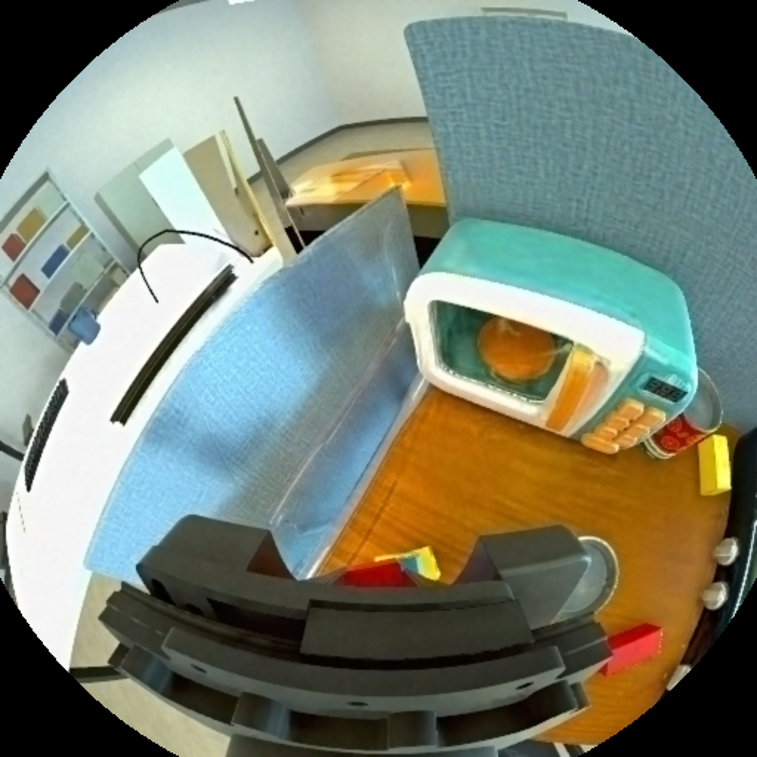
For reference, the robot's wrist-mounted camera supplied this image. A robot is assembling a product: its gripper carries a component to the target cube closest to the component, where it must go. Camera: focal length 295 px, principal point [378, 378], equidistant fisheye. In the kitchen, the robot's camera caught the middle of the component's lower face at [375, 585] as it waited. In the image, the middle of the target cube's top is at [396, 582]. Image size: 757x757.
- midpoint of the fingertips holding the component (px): [373, 573]
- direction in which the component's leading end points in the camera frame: [0.00, 0.49, 0.87]
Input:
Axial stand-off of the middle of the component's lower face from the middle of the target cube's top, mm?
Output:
Can't tell exactly from nearly end-on: about 1 to 21 mm. A side view would settle it.
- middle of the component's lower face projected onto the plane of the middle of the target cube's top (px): [381, 582]
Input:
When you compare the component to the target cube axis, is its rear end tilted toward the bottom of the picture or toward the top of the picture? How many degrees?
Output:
Can't tell exactly from this view: probably between 13 deg up and 18 deg down. I'd look again from closer, or from another side.
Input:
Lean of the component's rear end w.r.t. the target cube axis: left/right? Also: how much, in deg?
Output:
Hard to tell from this view: somewhere between 7 deg right and 38 deg right. I'd look again from closer, or from another side.
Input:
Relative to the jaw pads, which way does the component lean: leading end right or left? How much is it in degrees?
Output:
Can't tell exactly from this view: probably between 19 deg left and 33 deg right. I'd look again from closer, or from another side.
